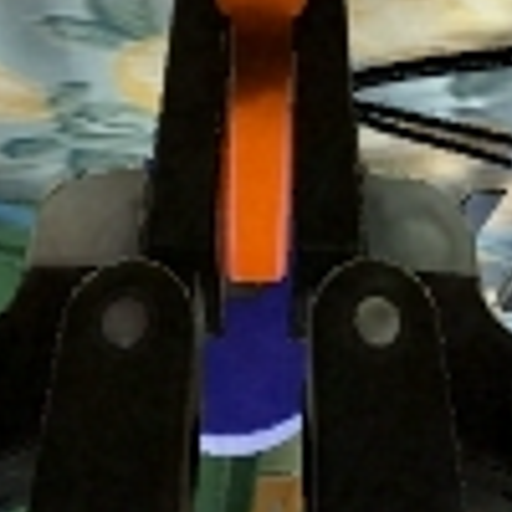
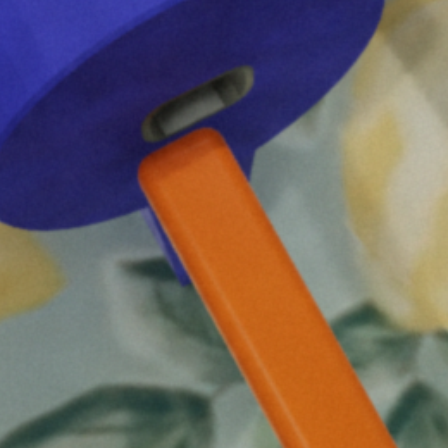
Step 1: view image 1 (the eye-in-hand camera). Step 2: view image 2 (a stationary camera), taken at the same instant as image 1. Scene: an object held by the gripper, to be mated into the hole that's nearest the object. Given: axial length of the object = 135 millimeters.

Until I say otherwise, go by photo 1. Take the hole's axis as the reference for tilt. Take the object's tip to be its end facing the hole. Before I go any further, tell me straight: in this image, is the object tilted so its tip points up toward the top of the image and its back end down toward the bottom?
No
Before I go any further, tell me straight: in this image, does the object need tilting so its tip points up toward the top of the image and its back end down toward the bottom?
Yes
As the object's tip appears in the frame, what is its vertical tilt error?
Tip tilted down
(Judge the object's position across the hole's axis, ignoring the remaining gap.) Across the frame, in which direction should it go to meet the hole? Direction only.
left
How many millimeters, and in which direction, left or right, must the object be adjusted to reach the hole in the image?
5 mm, left
